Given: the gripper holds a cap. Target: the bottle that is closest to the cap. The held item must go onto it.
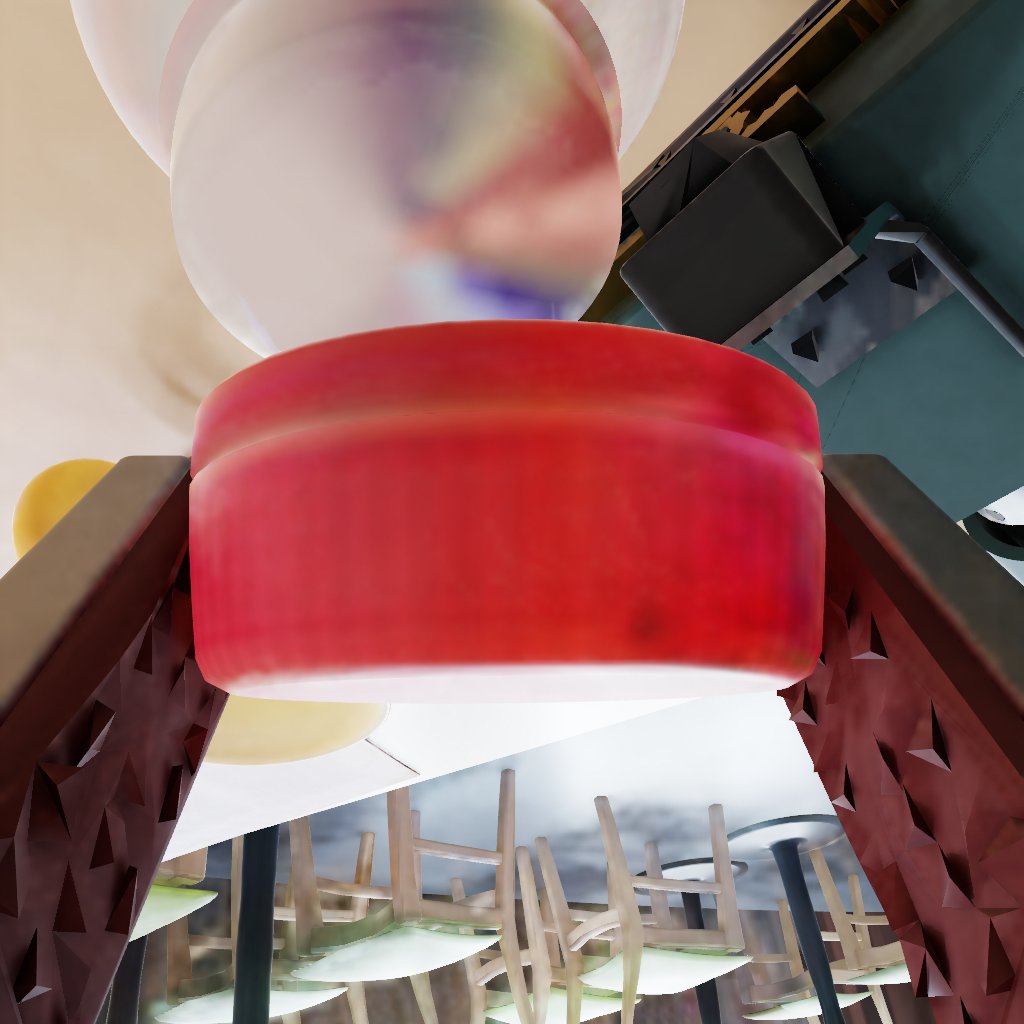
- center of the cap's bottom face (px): (506, 439)
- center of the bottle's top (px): (404, 244)
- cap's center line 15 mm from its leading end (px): (508, 658)
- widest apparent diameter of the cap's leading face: 620 px
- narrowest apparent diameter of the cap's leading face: 192 px
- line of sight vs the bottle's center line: 39°
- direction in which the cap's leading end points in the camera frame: [-0.01, -0.97, 0.23]
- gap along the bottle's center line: 21.0 mm
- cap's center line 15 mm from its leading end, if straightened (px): (532, 631)
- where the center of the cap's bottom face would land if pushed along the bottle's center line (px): (479, 240)
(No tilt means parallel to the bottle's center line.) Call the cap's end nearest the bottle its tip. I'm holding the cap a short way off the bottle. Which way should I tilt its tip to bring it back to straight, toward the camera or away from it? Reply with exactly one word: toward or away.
away
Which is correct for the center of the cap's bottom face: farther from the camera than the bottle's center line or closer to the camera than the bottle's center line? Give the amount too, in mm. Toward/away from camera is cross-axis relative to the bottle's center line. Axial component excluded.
farther, 0.3 mm
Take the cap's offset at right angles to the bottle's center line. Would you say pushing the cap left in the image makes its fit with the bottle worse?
No
